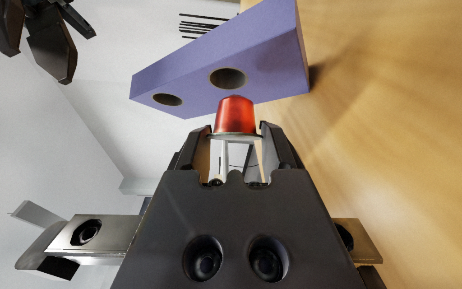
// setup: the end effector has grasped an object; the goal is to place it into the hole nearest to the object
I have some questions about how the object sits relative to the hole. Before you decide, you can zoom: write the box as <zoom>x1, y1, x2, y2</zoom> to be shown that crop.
<zoom>180, 30, 330, 180</zoom>
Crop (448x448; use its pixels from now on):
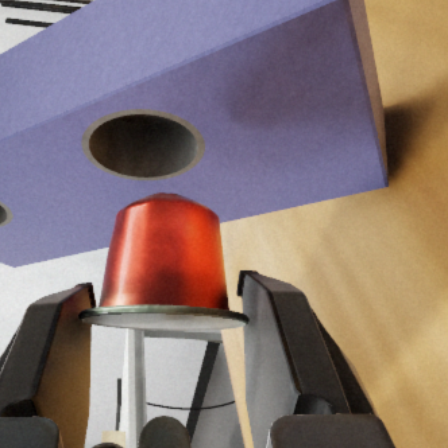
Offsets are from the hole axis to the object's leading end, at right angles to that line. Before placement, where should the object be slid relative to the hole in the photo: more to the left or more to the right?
It should be slid more to the left.
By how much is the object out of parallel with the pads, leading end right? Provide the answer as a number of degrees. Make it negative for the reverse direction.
2
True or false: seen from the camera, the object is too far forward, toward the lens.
True
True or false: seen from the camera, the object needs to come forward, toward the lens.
False
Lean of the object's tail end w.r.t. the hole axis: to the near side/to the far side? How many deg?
6° to the far side
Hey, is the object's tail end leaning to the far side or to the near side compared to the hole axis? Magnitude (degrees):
6° to the far side
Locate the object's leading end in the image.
(166,202)
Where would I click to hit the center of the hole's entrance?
(143,149)
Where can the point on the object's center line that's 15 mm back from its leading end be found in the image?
(164,268)
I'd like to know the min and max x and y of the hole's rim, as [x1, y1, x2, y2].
[89, 114, 197, 177]
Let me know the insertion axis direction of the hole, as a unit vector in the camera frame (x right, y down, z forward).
[0.02, -0.99, 0.16]
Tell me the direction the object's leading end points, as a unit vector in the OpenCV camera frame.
[0.03, -1.00, 0.06]
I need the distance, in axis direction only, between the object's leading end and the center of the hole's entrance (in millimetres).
20
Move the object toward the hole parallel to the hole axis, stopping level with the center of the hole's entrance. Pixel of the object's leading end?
(168,122)
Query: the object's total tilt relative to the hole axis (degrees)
6
